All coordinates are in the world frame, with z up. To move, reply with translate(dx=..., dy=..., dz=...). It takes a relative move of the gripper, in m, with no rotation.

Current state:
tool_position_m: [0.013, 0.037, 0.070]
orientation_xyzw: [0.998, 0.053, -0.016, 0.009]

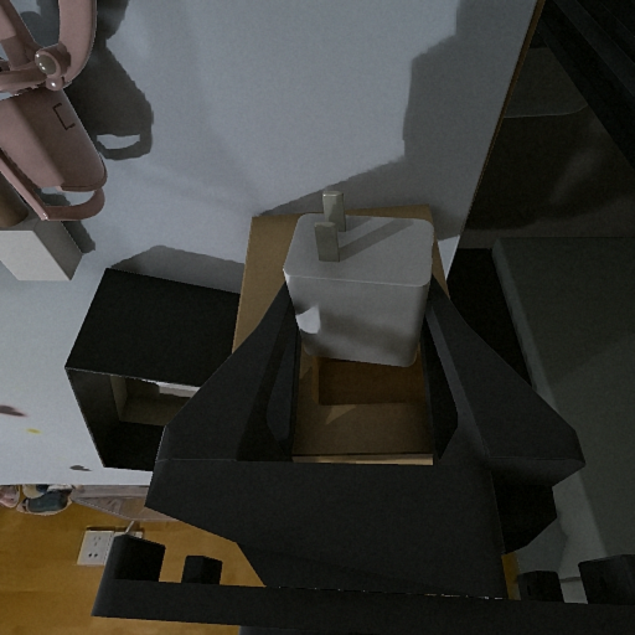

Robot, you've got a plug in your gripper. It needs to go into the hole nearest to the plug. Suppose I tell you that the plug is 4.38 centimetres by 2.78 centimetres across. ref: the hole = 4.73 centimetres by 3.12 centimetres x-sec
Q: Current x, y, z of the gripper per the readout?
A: [0.013, 0.037, 0.070]

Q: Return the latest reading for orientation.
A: [0.998, 0.053, -0.016, 0.009]
